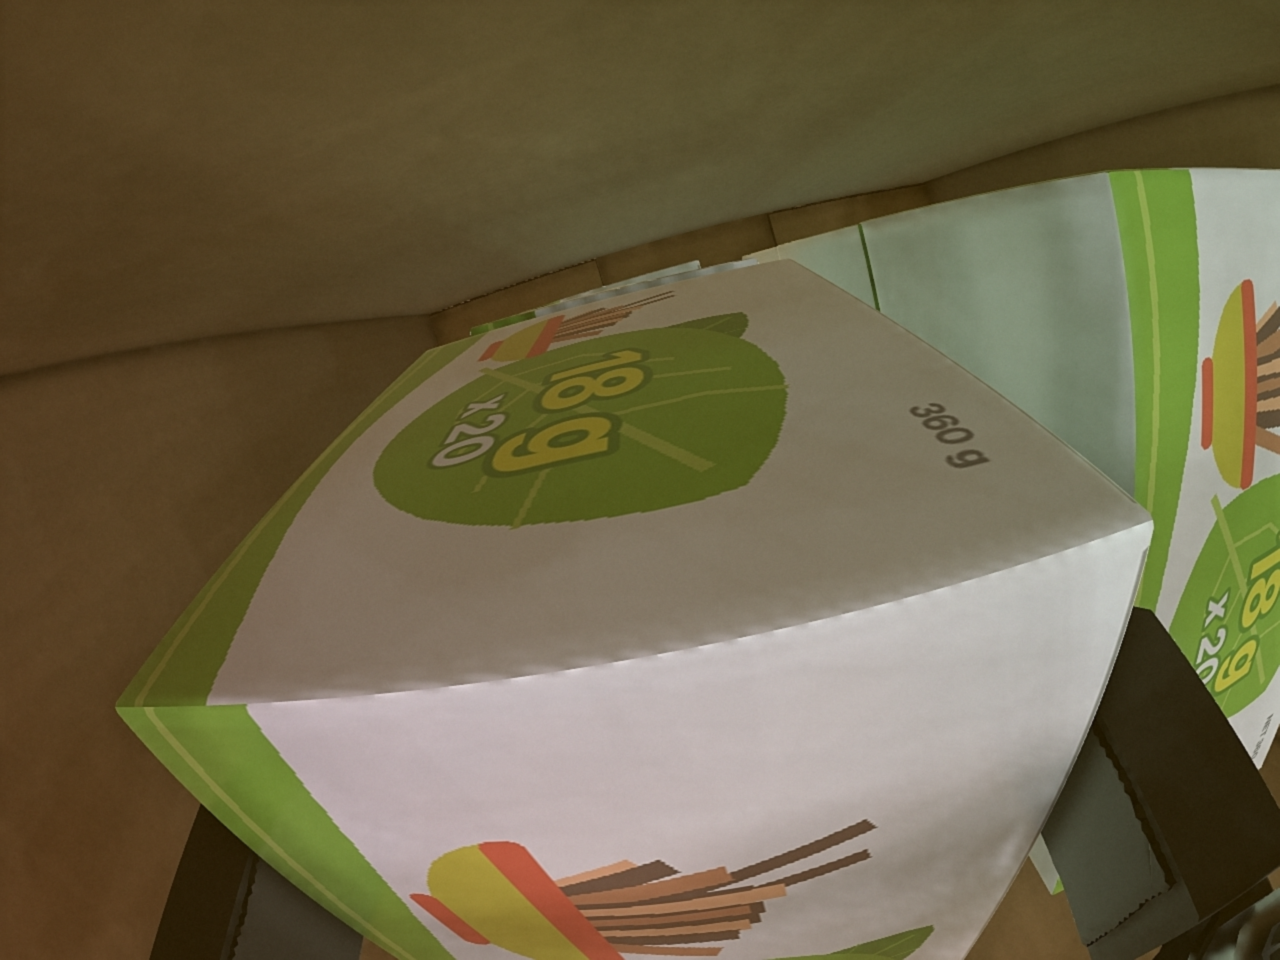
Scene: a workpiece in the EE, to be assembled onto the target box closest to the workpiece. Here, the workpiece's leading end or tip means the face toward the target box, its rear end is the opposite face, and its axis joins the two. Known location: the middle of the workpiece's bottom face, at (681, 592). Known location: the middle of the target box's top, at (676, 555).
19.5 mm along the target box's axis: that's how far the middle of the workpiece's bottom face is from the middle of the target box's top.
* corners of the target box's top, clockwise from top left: (466, 328), (758, 255), (832, 719), (612, 766)
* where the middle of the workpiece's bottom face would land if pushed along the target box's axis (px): (676, 557)
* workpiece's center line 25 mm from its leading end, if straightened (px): (690, 651)
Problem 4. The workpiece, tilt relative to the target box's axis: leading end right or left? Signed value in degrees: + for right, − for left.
1
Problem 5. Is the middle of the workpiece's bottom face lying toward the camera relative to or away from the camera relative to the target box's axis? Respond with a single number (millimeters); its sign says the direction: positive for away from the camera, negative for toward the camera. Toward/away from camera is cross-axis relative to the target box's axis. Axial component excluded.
1
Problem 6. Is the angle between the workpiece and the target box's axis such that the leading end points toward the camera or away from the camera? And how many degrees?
toward, 10°
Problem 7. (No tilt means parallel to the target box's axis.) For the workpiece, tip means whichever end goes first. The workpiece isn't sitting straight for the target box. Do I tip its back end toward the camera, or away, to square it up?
Toward
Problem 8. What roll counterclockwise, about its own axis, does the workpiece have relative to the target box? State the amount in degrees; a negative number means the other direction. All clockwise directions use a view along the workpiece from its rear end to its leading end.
0
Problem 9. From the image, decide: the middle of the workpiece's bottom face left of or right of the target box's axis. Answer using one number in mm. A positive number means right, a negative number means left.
0
